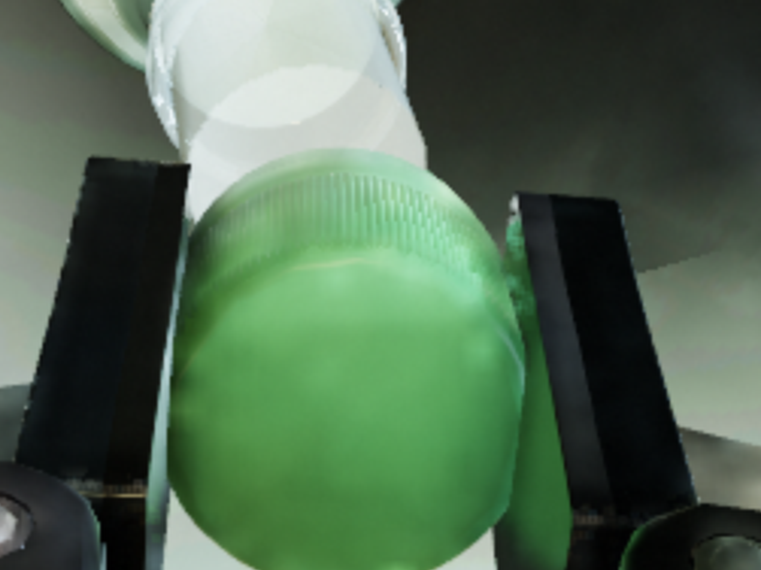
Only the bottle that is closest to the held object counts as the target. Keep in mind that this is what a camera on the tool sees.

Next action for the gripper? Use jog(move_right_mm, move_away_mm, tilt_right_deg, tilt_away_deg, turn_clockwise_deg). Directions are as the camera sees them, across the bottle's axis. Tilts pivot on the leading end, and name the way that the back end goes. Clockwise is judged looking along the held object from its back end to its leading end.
jog(0.1, 0.1, 4, 13, 0)
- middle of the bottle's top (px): [306, 176]
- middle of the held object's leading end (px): [338, 303]
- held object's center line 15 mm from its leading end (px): [343, 382]
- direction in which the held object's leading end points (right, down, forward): [-0.04, -0.34, 0.94]
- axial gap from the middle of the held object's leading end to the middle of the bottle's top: 20.6 mm
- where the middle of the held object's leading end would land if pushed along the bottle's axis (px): [305, 175]
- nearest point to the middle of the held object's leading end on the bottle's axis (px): [339, 304]
